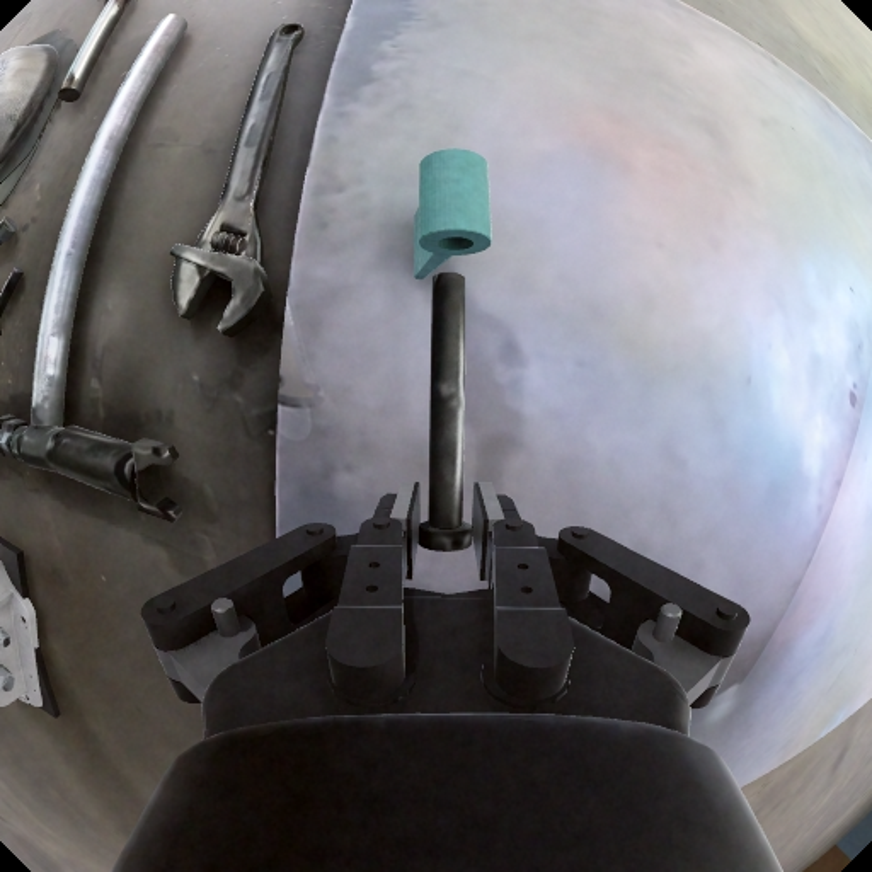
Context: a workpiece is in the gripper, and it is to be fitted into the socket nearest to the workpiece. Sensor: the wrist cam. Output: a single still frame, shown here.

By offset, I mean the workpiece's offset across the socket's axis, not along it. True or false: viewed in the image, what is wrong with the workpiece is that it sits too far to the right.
False
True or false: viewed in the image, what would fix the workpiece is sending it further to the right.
True
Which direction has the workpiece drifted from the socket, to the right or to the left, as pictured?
It has drifted to the left.
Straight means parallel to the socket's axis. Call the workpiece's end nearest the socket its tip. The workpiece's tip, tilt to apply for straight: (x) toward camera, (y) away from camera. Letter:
x
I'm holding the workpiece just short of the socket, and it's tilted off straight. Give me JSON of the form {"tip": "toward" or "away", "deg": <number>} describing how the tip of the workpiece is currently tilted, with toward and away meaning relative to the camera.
{"tip": "away", "deg": 4}
